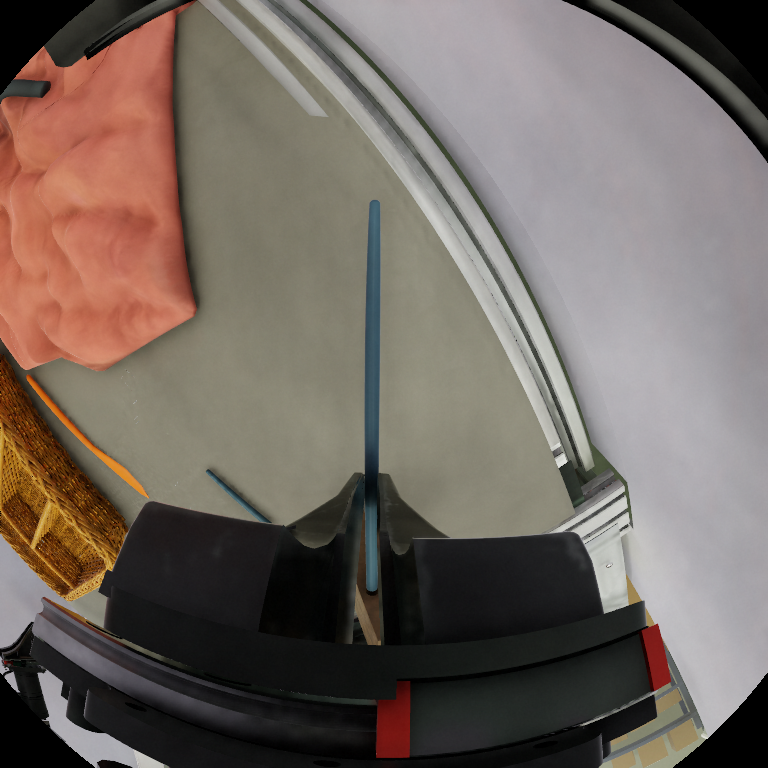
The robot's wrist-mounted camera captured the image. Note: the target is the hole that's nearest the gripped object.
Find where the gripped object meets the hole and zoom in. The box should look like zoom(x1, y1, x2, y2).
zoom(300, 530, 400, 630)
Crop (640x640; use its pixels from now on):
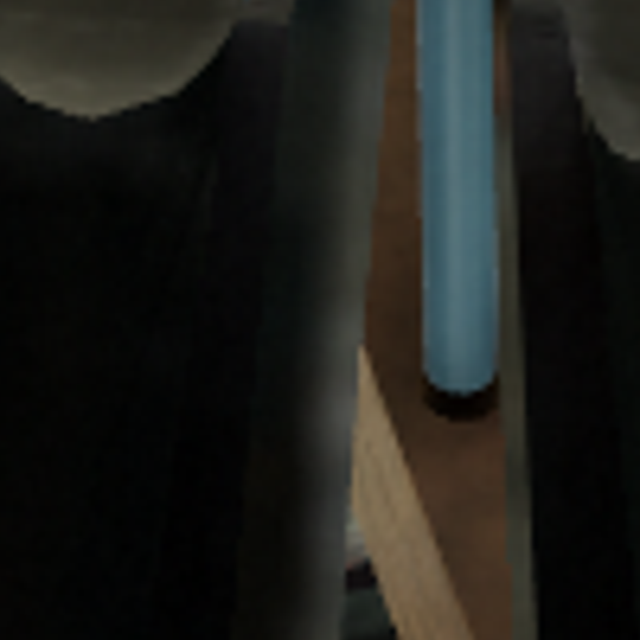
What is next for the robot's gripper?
It's lined up and straight, so guide it straight in.
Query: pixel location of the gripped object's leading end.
[460, 370]
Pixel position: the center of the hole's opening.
[462, 385]
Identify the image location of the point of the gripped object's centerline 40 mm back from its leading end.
[459, 102]
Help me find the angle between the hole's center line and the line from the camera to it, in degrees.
32°
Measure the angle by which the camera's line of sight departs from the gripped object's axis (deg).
34°
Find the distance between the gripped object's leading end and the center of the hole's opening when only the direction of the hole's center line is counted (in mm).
3 mm
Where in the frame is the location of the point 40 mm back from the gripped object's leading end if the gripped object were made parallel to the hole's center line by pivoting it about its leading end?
[464, 111]
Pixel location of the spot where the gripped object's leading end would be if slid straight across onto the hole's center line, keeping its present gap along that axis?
[462, 370]
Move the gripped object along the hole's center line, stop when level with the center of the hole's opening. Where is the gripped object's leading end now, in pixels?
[460, 385]
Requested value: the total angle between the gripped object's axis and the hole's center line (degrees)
2°
